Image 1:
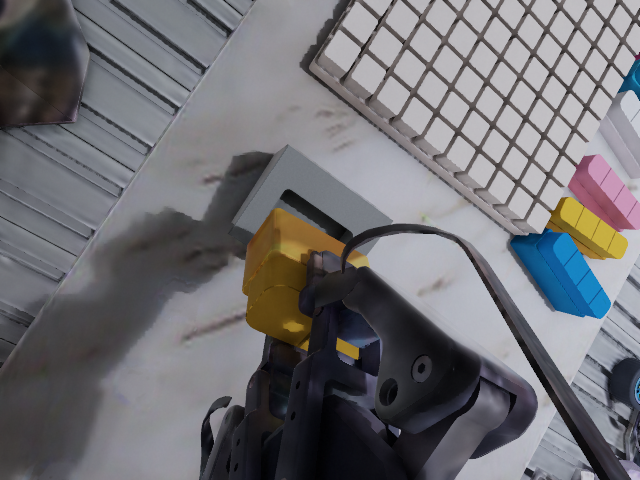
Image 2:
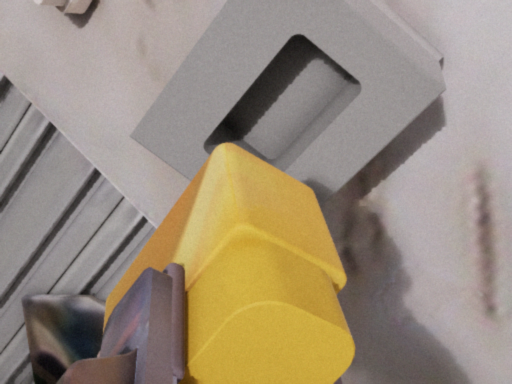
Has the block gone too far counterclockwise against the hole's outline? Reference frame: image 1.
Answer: Yes
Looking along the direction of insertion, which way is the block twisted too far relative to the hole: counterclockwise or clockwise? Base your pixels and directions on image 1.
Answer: counterclockwise
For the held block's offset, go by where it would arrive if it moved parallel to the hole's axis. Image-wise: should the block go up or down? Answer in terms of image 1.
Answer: Down
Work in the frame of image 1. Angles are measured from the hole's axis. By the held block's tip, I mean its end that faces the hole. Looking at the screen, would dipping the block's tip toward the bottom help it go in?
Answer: Yes
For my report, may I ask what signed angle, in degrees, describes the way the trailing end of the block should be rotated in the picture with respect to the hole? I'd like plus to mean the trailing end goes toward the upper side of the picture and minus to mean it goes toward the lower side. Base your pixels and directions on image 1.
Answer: +18°
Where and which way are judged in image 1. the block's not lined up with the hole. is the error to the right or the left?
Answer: to the left
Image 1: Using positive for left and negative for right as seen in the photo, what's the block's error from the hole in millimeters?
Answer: +3 mm
